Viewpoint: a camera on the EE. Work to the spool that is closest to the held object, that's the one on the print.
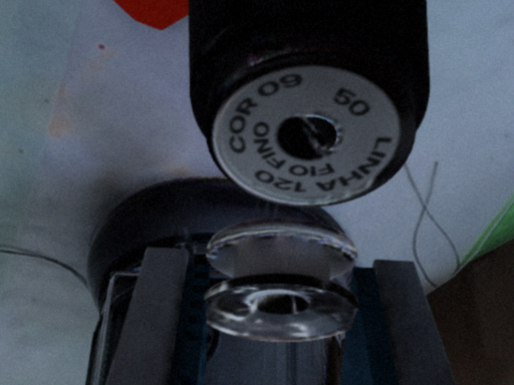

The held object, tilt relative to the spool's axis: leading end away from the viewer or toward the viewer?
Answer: Toward

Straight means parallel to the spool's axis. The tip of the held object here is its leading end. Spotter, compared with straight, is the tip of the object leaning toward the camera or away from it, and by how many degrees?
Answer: Toward the camera, 16°

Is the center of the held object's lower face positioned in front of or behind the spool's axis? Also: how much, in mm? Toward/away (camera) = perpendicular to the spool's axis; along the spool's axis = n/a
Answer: Behind, 2 mm

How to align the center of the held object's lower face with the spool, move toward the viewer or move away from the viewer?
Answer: Toward
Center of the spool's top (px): (310, 136)
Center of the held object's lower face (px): (281, 250)
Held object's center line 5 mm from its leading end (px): (280, 283)
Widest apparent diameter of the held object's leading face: 151 px
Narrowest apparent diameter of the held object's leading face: 63 px
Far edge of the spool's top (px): (309, 208)
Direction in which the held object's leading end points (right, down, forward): [0.02, -0.91, 0.41]
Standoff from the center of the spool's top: 21 mm
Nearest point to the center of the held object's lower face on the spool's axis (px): (312, 240)
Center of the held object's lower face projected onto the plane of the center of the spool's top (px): (282, 147)
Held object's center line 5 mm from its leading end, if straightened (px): (281, 278)
